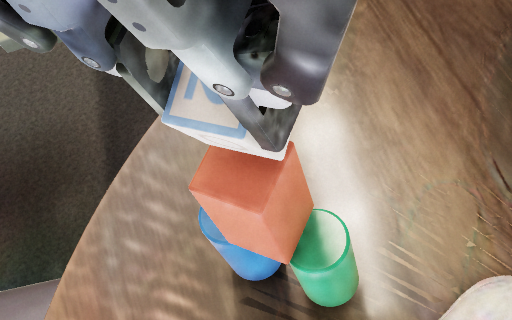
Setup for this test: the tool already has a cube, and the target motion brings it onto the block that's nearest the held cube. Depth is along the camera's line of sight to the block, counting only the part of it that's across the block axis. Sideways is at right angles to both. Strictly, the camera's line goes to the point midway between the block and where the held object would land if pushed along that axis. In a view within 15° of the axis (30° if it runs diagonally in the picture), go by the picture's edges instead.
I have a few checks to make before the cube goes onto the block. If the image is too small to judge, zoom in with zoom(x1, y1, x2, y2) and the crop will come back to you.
zoom(100, 0, 400, 300)
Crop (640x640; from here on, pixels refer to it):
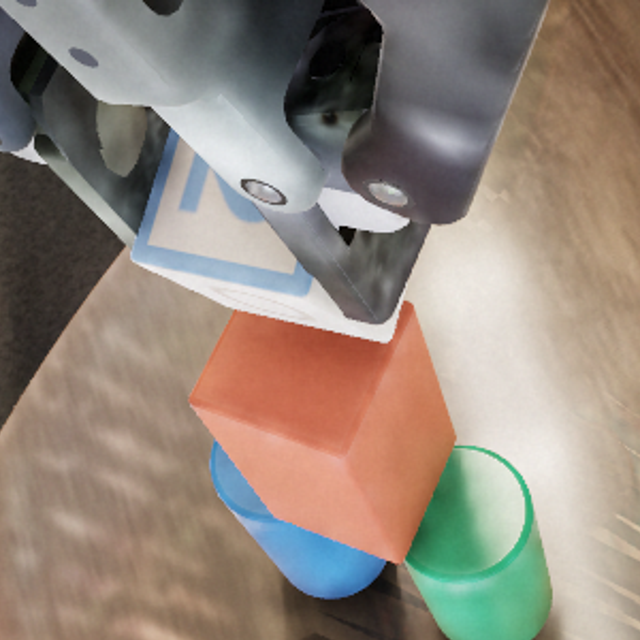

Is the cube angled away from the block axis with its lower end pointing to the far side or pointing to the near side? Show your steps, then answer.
Lower end at [334, 235]
10 mm back along its center line: [306, 217]
If it were straight, that would be at [320, 202]
The difference has a component of 5.9 px to the near side
At about 5.38 px/mm, that's 5.9 / 5.38 = 1.1 mm
Its top leans asin(1.1 / 10) = 6° that way, so its lower end points to the far side
Answer: Far side

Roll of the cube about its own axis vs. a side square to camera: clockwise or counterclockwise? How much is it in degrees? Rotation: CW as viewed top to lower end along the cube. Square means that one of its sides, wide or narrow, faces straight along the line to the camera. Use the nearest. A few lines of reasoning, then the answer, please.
Across its lower end, its midline runs from [308, 326] to [359, 145]
Square to the camera, that would run from [282, 314] to [386, 155]
So it's rolled about 20° counterclockwise
Answer: Counterclockwise, 20 degrees

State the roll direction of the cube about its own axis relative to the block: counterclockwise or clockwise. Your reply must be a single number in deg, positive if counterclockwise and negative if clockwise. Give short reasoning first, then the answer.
Across its lower end, its midline runs from [308, 326] to [359, 145]
Matched to the block, that would run from [303, 325] to [364, 146]
So it's rolled about 3° counterclockwise
Answer: 3

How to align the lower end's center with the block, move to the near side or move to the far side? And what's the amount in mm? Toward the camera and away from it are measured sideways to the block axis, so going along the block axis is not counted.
Near side, 9.3 mm

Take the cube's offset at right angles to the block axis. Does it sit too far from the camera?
Yes.

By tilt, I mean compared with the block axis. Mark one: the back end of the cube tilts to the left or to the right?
left

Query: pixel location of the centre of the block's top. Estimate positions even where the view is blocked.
[299, 350]

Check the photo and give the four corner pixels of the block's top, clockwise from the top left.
[260, 252], [416, 300], [342, 458], [183, 401]

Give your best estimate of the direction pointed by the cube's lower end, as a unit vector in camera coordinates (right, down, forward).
[0.42, 0.21, 0.88]

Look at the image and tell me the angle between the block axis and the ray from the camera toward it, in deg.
29 degrees

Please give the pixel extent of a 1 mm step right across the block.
6.0

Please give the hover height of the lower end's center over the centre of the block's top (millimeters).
13.0 mm

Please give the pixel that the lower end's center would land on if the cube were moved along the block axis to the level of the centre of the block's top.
[350, 274]

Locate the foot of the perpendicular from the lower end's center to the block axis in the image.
[280, 314]
